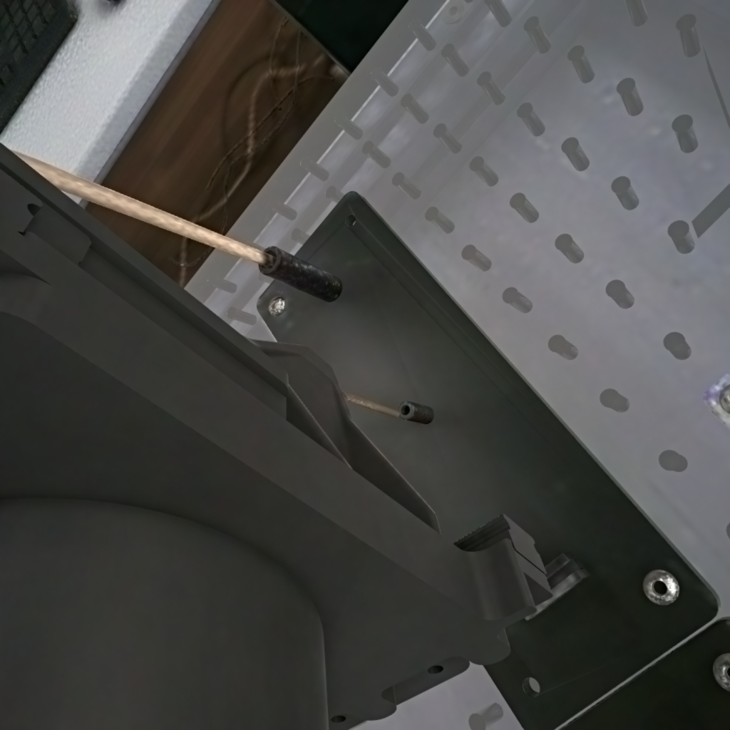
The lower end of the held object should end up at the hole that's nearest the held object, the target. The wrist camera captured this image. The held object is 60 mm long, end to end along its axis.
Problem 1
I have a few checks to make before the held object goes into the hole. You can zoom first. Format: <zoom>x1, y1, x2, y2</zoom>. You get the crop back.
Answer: <zoom>330, 370, 430, 470</zoom>
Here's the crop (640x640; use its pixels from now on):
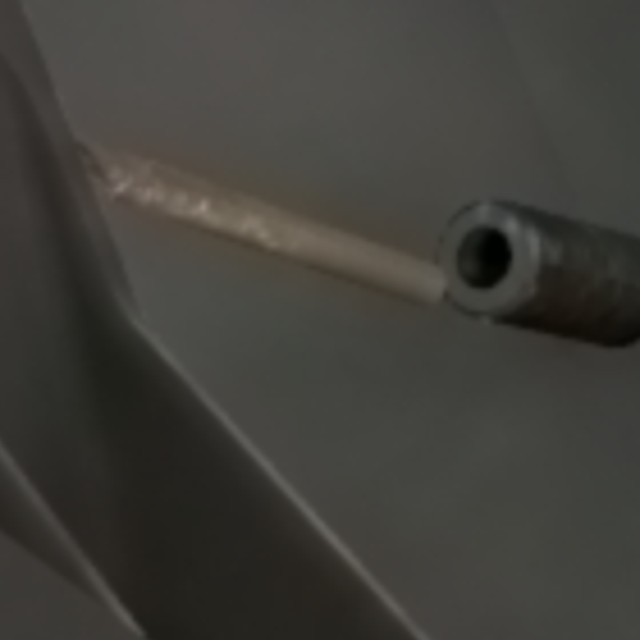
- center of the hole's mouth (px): (484, 257)
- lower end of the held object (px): (429, 286)
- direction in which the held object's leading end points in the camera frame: [0.52, 0.24, 0.82]
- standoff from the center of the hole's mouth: 5 mm
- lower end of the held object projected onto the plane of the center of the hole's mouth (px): (482, 298)

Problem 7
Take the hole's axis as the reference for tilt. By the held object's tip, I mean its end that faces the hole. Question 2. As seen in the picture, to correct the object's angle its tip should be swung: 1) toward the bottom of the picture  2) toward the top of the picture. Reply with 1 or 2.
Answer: 2

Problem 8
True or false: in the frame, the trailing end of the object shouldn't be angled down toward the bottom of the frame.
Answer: False

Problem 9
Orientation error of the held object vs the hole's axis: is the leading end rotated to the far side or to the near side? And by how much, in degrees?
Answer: far side, 2 deg
